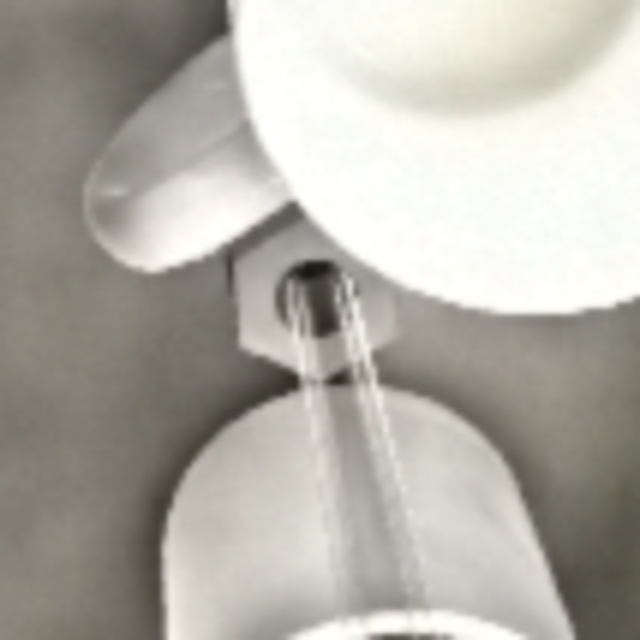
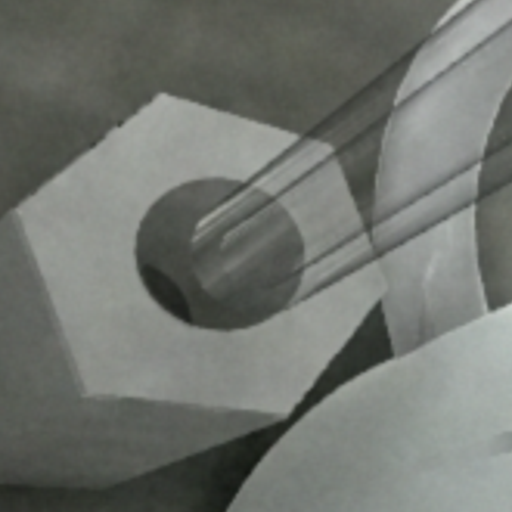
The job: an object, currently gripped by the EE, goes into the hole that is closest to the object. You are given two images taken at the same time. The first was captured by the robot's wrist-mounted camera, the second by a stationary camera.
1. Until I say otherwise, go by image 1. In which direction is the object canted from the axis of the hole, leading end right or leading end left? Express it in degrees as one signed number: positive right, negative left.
0.7
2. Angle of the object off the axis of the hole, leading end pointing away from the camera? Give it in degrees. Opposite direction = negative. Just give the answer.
-0.5
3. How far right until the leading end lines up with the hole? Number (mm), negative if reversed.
-0.6
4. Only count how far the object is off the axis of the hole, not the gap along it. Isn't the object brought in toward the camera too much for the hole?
Yes
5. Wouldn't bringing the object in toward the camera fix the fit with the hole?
No
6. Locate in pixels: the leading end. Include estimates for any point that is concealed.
x=318, y=292
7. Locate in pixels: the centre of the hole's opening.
x=316, y=298
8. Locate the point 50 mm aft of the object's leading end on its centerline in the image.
x=348, y=429
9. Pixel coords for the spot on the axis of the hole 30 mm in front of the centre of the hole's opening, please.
x=335, y=374
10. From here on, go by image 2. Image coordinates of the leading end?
x=259, y=254
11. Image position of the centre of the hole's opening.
x=225, y=252
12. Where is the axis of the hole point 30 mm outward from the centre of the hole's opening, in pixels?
x=418, y=123
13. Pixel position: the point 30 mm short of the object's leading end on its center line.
x=458, y=119
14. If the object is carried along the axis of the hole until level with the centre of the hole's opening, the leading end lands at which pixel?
x=248, y=260
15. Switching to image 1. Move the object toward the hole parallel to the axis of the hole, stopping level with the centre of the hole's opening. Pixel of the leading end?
x=317, y=287
